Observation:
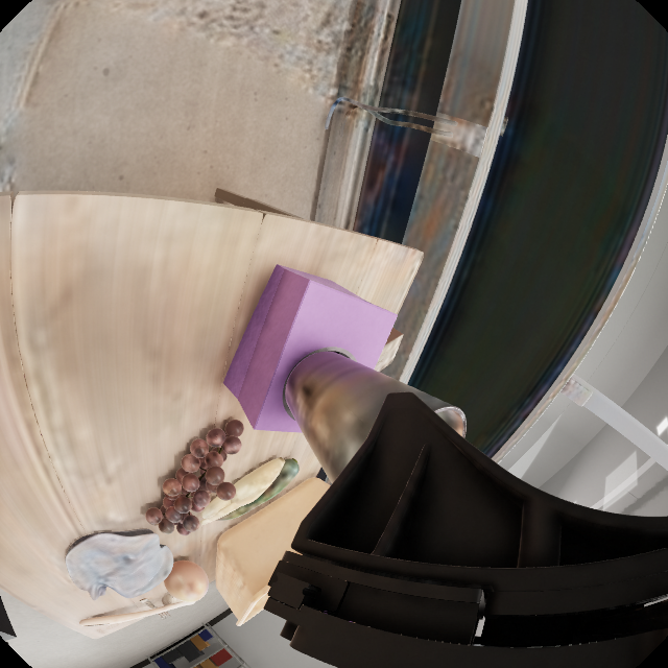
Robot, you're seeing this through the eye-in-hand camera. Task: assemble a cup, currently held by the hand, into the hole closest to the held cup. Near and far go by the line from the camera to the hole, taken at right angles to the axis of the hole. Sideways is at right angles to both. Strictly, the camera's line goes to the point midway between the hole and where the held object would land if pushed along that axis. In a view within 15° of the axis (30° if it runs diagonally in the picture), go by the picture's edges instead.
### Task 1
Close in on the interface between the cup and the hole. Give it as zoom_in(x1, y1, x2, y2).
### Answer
zoom_in(220, 300, 380, 460)
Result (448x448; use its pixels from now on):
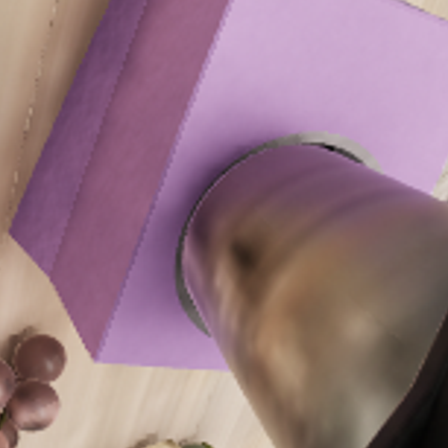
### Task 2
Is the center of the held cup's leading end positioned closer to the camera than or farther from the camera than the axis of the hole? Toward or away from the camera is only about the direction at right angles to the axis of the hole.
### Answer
Closer
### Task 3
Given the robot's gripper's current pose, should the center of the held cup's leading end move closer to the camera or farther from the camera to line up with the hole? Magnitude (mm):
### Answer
9.2 mm farther
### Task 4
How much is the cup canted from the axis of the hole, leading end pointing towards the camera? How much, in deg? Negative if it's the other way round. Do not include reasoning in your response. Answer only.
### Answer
1
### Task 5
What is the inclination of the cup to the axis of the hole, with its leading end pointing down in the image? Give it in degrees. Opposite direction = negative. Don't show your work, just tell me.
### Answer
1
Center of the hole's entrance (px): (289, 245)
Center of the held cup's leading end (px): (272, 235)
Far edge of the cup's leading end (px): (322, 283)
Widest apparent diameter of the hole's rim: 222 px
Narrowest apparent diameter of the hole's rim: 165 px
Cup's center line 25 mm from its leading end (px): (326, 285)
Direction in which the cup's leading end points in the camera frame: [-0.53, -0.34, 0.78]
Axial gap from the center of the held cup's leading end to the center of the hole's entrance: 3.1 mm
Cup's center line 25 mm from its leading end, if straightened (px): (325, 286)
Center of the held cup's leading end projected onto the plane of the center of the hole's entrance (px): (267, 229)
